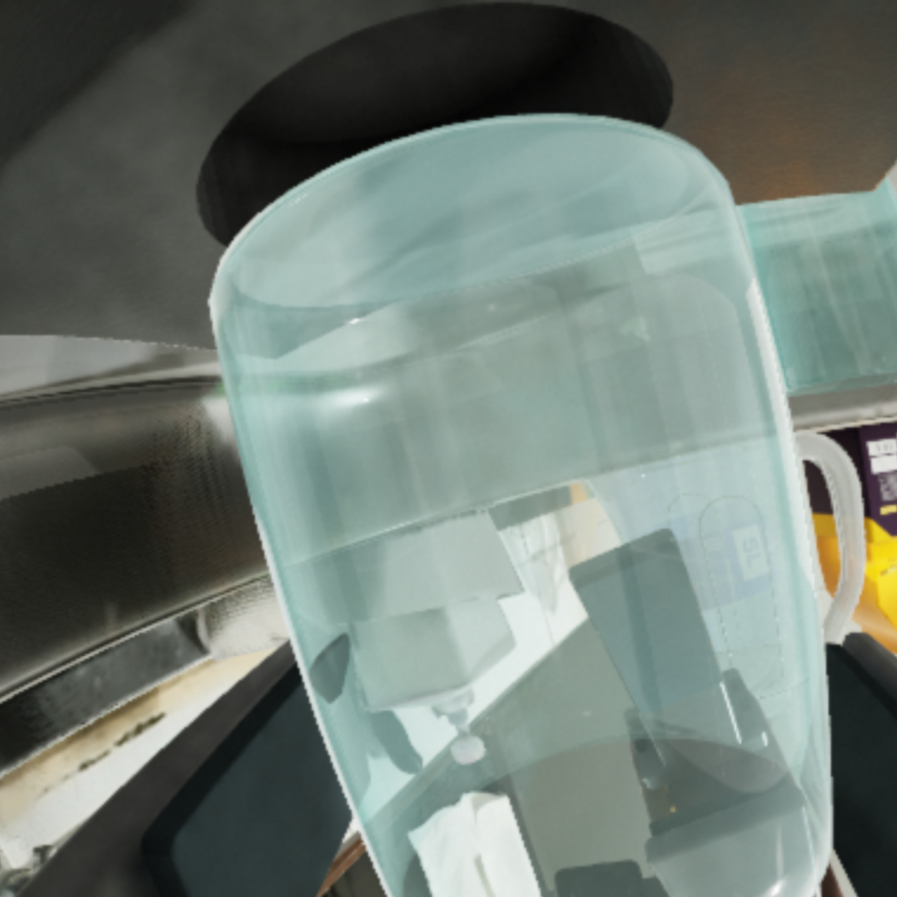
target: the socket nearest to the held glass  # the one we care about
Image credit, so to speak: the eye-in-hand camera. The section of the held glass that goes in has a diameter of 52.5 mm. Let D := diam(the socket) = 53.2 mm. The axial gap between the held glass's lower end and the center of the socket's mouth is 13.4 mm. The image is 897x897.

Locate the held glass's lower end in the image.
(464, 229)

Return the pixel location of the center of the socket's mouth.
(439, 157)

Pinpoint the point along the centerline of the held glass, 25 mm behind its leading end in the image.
(520, 455)

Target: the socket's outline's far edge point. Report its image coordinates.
(465, 237)

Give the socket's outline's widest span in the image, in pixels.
491

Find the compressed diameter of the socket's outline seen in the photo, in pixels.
228

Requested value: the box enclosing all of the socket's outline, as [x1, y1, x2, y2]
[196, 3, 673, 263]

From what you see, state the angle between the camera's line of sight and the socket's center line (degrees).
59.0

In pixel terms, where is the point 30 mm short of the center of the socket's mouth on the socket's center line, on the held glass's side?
(510, 383)

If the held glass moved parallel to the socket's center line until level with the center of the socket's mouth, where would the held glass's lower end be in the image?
(432, 131)

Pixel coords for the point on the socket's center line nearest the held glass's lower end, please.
(469, 250)

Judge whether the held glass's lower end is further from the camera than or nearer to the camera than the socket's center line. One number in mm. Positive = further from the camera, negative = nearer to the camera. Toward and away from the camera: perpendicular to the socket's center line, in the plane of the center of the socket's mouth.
-6.1

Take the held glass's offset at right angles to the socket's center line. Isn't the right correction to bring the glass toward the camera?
No

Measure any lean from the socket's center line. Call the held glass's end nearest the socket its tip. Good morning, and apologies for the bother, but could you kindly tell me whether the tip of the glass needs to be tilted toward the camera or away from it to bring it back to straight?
Away

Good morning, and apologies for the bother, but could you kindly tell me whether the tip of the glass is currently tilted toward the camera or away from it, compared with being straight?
Toward

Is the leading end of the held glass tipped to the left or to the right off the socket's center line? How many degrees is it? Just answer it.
2.9° right

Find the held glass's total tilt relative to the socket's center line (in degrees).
4.9
